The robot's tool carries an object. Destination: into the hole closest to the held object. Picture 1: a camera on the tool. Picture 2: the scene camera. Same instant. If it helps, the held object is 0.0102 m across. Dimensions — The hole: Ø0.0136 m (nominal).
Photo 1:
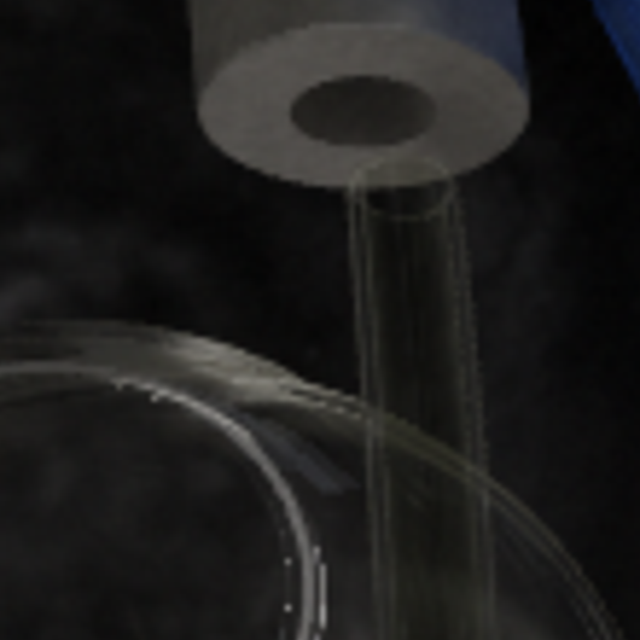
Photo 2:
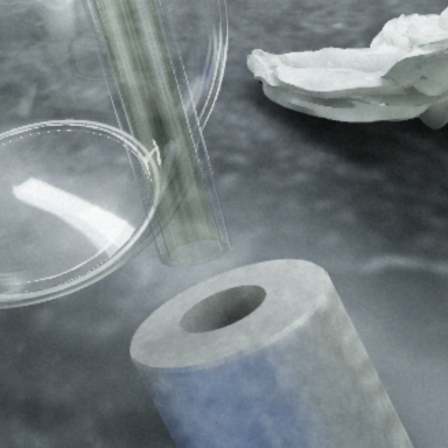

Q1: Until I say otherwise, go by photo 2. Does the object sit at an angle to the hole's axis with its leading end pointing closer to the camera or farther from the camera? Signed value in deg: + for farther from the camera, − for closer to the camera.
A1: 7.3
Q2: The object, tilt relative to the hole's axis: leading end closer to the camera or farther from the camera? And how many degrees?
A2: Farther, 7.3°
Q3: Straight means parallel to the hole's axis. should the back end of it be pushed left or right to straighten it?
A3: left
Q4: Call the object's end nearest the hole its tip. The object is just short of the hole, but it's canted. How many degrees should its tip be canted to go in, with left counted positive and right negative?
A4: -9.9°
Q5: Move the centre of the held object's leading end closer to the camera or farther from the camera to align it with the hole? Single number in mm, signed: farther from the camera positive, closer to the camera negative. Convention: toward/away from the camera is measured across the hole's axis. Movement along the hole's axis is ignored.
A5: 3.6
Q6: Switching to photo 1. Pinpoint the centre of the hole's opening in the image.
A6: [363, 113]
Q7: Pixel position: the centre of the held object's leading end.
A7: [402, 186]
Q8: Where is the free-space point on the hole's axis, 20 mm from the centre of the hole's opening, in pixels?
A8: [379, 286]
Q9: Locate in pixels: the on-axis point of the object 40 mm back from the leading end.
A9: [431, 524]
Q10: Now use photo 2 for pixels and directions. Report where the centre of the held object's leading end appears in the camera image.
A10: [195, 252]
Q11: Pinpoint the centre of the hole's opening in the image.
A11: [221, 307]
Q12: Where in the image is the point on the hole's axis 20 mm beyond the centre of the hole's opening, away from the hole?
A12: [161, 188]
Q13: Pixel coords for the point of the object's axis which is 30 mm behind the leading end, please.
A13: [135, 43]
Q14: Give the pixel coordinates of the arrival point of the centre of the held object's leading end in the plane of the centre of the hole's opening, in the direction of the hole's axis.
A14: [227, 316]
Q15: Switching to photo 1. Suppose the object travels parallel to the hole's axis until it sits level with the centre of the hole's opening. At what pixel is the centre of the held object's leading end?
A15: [393, 100]
